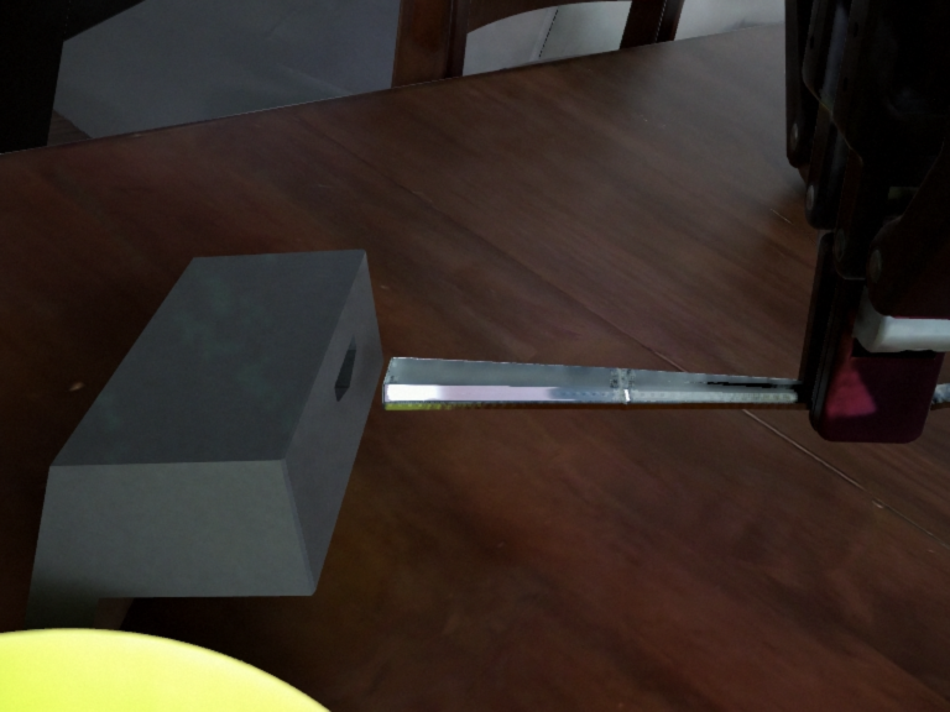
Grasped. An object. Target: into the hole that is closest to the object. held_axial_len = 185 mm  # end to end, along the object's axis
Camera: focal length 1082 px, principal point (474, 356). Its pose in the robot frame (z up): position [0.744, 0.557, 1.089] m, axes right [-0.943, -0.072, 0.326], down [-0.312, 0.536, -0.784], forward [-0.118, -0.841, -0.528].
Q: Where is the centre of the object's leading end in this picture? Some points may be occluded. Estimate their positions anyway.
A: (382, 385)

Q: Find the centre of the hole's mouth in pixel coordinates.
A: (347, 372)

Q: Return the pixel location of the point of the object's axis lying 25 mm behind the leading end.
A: (502, 387)

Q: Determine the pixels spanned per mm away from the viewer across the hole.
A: 1.1

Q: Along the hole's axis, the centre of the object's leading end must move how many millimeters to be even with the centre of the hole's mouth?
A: 7.8 mm

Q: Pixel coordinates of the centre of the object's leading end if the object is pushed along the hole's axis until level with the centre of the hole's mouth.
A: (346, 386)

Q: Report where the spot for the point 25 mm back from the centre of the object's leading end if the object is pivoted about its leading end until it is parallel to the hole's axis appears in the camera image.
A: (501, 381)

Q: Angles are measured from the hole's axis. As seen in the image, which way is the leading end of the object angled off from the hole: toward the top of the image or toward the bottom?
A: top

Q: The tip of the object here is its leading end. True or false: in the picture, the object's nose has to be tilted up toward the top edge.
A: False

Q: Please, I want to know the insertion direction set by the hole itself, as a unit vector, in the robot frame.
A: [0.91, -0.01, -0.42]

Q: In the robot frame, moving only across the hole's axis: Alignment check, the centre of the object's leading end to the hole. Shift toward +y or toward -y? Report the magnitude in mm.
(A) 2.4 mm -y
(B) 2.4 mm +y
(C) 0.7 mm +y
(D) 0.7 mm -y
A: A

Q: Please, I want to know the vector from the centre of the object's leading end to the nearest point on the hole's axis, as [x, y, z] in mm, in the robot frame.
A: [0.8, -2.4, 1.8]

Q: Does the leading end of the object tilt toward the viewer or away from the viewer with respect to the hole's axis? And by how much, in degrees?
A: 5° toward

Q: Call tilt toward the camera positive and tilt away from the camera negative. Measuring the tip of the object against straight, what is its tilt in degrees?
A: +5°

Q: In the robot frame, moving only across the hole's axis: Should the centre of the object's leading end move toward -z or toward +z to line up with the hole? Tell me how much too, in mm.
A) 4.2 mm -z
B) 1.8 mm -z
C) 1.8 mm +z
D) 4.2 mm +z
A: C
